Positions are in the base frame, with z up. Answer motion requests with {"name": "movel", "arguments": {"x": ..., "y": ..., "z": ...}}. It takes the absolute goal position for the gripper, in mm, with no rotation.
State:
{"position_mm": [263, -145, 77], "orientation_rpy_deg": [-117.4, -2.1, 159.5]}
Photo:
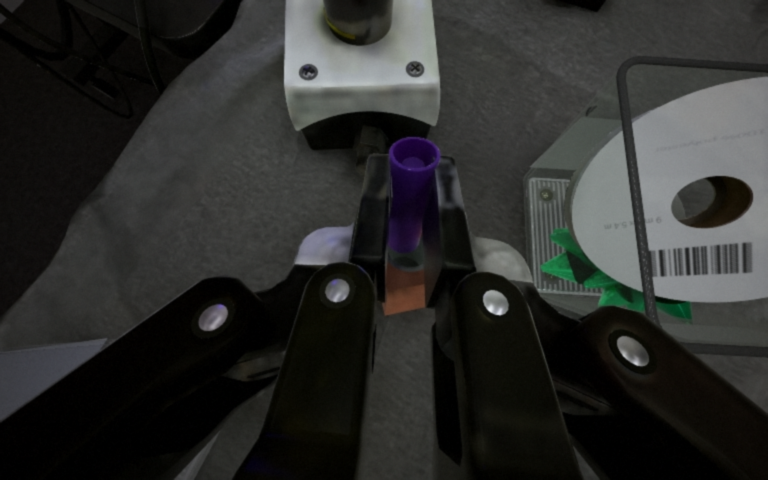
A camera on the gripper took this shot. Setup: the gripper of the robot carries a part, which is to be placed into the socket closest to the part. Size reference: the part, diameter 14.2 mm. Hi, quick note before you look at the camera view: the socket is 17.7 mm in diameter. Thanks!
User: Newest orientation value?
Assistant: [-117.4, -2.1, 159.5]
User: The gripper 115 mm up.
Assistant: {"name": "movel", "arguments": {"x": 263, "y": -145, "z": 192}}
